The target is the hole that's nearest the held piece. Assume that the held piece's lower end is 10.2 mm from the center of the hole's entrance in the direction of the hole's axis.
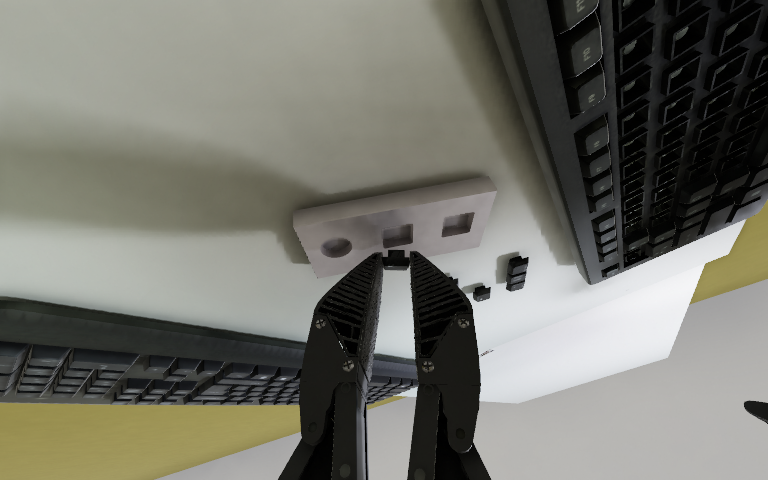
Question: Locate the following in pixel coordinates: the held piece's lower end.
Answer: (396, 252)

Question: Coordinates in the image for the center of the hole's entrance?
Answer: (397, 236)

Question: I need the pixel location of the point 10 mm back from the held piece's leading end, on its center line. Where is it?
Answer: (396, 268)

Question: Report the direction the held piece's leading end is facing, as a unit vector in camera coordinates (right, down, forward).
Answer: [0.02, -0.95, 0.30]

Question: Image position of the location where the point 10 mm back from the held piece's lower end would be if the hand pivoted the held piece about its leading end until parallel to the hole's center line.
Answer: (399, 265)

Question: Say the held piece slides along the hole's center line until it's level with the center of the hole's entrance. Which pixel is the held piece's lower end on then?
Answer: (392, 239)

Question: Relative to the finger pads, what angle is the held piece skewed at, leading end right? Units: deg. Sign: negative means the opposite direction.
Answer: +1

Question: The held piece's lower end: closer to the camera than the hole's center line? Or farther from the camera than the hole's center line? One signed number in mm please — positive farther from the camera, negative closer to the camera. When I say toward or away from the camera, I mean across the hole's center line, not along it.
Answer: +2

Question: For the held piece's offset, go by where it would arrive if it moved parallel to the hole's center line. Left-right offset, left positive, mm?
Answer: 4 mm

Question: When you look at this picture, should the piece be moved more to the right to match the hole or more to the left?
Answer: right

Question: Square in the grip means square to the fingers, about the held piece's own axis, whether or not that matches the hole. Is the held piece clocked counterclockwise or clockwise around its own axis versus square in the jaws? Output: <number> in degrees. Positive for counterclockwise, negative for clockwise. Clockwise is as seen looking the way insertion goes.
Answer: -6

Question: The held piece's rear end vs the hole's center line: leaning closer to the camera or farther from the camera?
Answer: farther

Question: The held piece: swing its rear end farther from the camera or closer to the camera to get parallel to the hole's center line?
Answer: closer

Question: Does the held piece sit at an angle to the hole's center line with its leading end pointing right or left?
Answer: right

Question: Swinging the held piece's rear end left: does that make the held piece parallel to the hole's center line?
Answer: no

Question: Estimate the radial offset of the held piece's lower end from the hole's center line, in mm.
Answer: 4 mm
